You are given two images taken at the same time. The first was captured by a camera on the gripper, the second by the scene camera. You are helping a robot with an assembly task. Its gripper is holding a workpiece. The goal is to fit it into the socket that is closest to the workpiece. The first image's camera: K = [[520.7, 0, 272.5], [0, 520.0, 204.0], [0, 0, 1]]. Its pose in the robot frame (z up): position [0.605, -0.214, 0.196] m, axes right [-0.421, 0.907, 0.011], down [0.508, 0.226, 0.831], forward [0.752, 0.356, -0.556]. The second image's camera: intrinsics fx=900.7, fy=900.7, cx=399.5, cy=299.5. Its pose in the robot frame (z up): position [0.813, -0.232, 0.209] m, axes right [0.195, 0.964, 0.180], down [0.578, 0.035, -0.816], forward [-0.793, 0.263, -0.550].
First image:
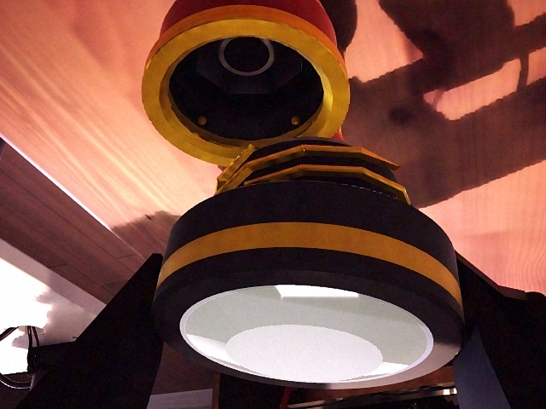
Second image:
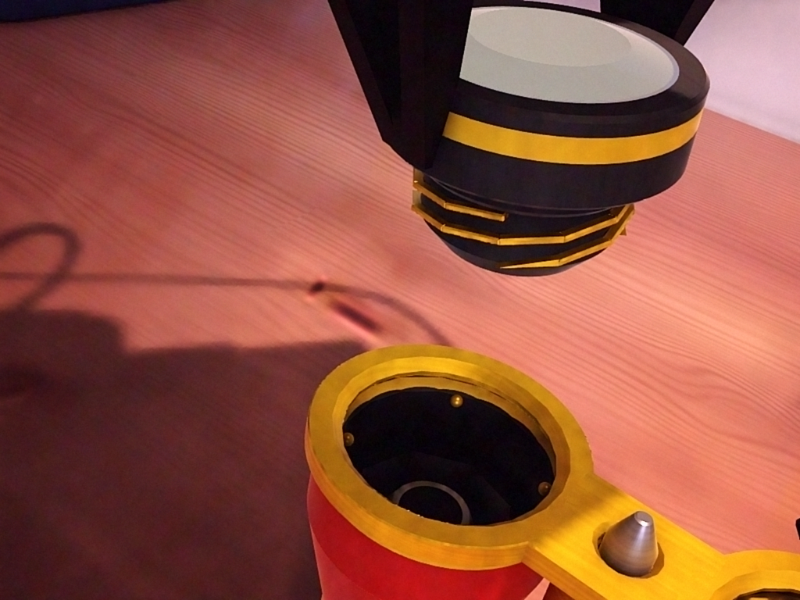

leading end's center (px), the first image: (312, 181)
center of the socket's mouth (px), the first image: (246, 106)
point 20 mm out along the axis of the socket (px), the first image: (245, 166)
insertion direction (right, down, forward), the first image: [-0.01, -0.83, 0.56]
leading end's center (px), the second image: (512, 235)
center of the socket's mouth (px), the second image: (452, 432)
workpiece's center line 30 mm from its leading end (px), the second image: (541, 79)
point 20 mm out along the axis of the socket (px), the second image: (477, 348)
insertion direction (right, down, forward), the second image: [-0.18, 0.82, 0.55]
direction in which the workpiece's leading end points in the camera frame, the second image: [-0.08, 0.81, 0.58]
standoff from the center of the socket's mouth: 33.2 mm
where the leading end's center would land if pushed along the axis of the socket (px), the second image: (472, 375)
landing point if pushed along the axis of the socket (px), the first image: (305, 71)

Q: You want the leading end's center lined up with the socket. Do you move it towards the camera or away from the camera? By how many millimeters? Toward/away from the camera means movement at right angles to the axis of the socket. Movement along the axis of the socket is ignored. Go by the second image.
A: towards, 18.9 mm

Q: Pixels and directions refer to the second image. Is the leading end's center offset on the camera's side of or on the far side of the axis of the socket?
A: far side

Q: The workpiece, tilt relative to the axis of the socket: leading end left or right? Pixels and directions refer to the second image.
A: right

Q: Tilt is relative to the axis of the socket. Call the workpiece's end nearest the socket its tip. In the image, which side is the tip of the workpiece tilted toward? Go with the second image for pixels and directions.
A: Right

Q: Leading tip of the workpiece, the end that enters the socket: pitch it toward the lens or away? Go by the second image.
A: Toward the lens

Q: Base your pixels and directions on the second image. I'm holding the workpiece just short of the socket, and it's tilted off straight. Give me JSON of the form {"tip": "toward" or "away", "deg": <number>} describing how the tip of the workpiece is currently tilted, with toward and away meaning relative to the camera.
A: {"tip": "away", "deg": 3}
